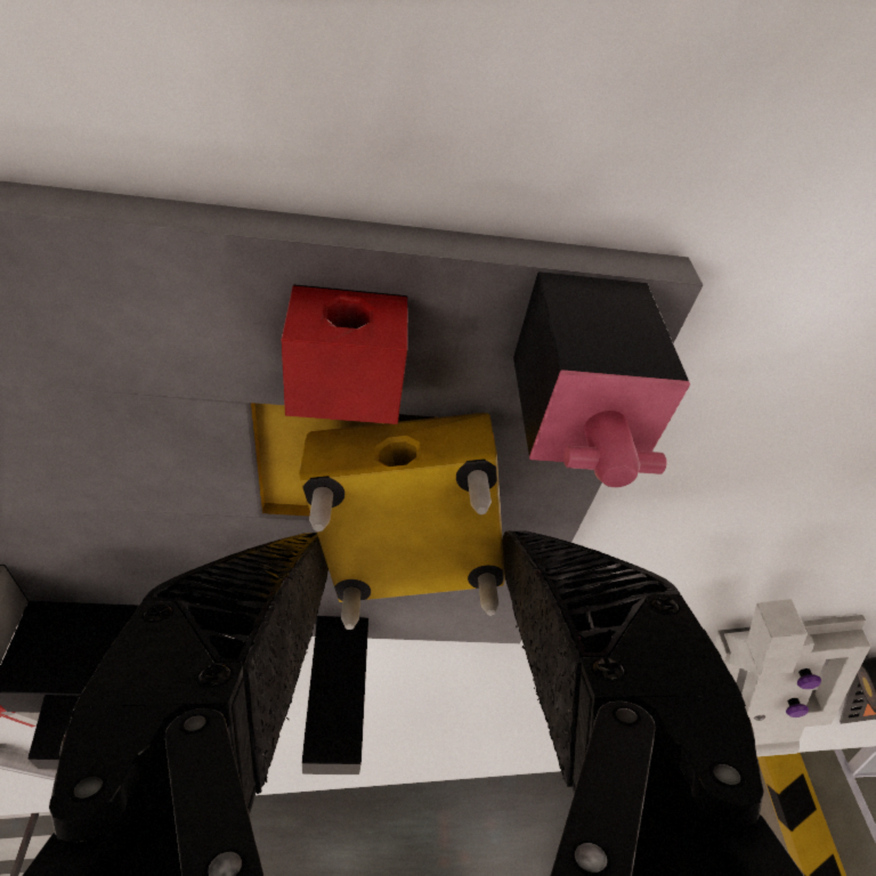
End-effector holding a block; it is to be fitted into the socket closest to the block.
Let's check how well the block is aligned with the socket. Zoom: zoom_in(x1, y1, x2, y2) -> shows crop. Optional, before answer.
zoom_in(160, 280, 700, 820)
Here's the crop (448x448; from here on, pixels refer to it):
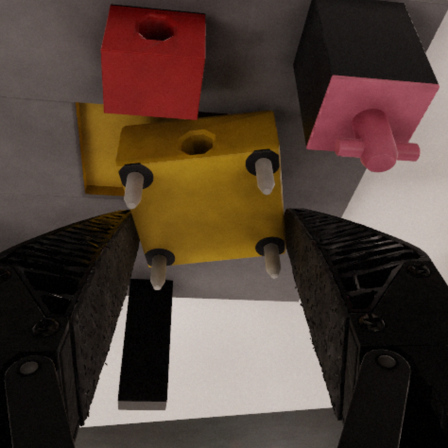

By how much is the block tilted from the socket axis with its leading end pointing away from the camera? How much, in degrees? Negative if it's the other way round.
9.4

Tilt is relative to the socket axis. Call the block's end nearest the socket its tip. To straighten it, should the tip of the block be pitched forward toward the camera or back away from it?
The tip should be pitched forward toward the camera.

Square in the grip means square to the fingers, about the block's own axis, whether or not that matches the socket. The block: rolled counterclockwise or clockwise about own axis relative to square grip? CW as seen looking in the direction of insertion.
Counterclockwise

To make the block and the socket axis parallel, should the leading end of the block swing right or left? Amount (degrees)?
0.0°

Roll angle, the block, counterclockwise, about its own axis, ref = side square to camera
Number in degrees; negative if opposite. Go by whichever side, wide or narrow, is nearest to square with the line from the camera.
7.1

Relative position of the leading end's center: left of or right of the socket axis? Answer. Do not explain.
Right

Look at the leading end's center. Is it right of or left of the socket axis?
Right

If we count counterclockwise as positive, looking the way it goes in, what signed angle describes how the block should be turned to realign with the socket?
-13.4°

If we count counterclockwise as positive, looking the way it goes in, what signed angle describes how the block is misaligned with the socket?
13.4°
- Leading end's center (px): (207, 171)
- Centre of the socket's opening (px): (151, 159)
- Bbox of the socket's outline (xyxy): [72, 102, 232, 204]
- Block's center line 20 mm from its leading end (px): (207, 216)
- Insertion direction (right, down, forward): [-0.03, -0.74, 0.68]
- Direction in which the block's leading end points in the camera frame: [-0.04, -0.62, 0.79]
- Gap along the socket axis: 0.0054 m
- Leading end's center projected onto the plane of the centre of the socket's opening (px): (207, 159)
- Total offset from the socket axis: 0.0185 m
